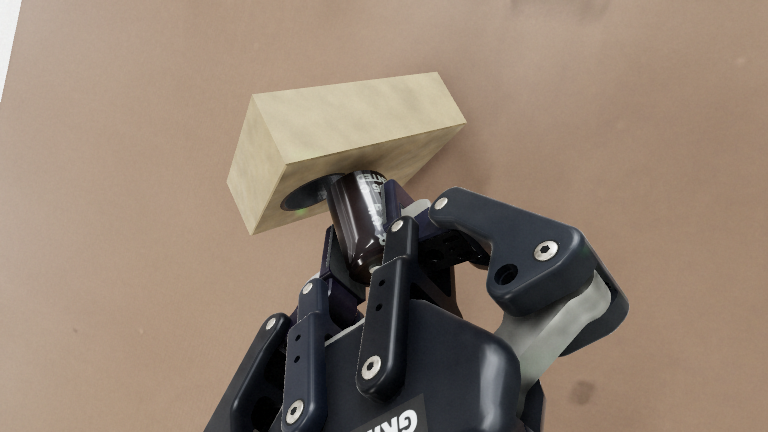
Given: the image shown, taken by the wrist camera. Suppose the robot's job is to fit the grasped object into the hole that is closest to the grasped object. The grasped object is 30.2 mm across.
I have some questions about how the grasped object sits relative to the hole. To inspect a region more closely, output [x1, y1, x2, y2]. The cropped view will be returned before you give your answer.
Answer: [230, 120, 430, 320]
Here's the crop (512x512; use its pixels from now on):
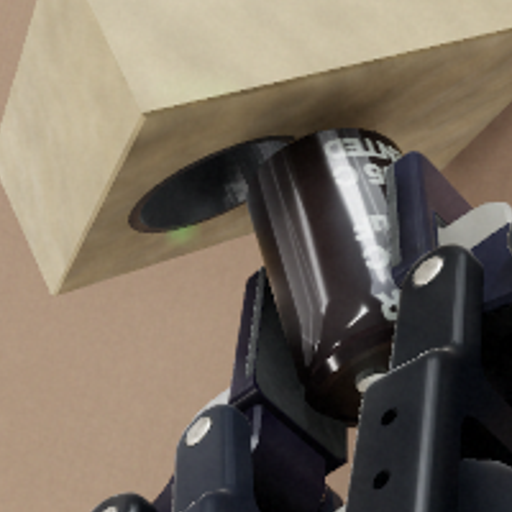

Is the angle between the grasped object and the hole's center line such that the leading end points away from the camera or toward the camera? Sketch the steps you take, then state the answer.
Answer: If it were straight, the grasped object would be seen about 74° from end-on
It's seen about 52° from end-on
Its back end leans 74 - 52 = 22° toward the camera, so its leading end points away from the camera
Answer: Away

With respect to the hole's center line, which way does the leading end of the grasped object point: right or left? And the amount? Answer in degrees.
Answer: 7° right

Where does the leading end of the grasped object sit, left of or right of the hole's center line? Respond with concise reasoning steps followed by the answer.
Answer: Leading end at [325, 182], hole at [218, 186]
Gap along the axis ≈ 8.5 mm
Pushed straight in, it lands at [305, 142]
Its miss has a component of 97.3 px right
Scale that way ≈ 5.4 px/mm
Offset = 97.3 / 5.4 = 18.0 mm
Answer: Right
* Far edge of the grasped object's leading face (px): [340, 227]
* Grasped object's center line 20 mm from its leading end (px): [355, 267]
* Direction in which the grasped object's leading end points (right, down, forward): [-0.30, -0.77, 0.56]
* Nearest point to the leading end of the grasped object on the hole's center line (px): [238, 225]
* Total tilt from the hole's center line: 24°
